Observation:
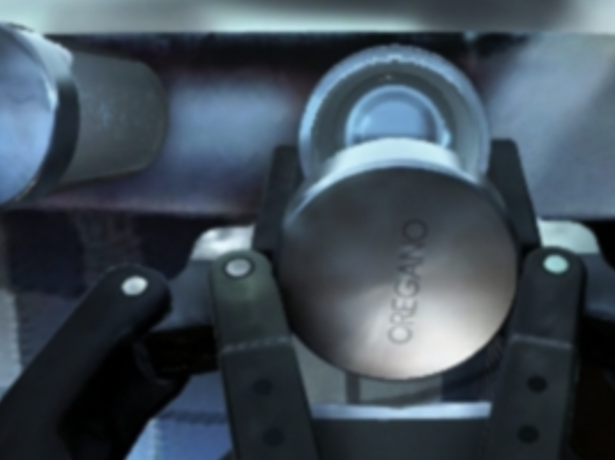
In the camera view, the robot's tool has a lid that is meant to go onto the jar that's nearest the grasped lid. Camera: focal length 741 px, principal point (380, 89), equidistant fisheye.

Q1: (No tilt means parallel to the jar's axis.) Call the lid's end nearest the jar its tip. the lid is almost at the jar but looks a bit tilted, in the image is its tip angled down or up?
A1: its tip is angled up.
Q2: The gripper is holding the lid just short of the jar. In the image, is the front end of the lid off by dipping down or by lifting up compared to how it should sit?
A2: up
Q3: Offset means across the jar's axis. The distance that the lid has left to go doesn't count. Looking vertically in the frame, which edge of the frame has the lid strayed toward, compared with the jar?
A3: The bottom edge
